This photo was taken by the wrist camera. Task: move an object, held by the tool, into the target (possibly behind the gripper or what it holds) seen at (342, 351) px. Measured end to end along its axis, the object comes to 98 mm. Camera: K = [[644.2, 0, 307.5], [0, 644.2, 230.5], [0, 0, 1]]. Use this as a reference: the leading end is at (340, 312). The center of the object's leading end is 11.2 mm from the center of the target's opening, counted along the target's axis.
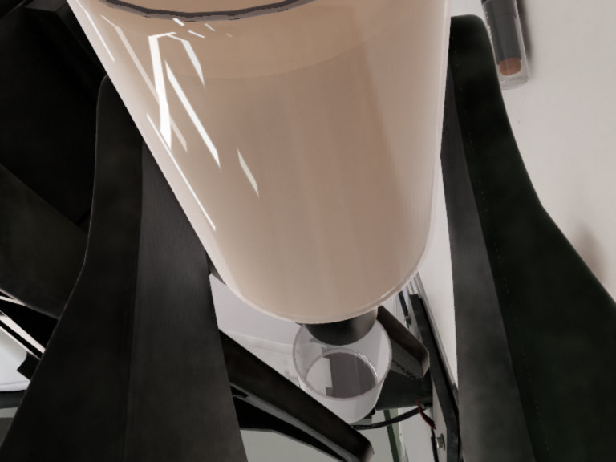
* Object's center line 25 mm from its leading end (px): (328, 258)
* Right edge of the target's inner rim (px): (389, 353)
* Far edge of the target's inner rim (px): (344, 307)
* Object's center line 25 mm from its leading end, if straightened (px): (342, 257)
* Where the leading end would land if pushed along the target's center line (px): (339, 332)
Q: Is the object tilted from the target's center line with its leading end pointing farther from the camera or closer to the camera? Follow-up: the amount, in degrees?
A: 1 degree farther
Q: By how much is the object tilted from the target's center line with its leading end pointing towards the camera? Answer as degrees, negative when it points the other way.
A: -1
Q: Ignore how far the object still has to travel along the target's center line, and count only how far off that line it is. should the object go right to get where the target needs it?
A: yes
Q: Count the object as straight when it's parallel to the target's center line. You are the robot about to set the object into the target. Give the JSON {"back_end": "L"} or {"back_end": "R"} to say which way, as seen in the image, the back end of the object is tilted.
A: {"back_end": "L"}
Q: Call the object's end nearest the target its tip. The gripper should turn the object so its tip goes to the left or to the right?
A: So the tip goes to the left.
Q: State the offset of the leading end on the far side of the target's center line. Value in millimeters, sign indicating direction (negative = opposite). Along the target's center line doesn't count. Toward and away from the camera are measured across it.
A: 4.6
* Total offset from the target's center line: 4.7 mm
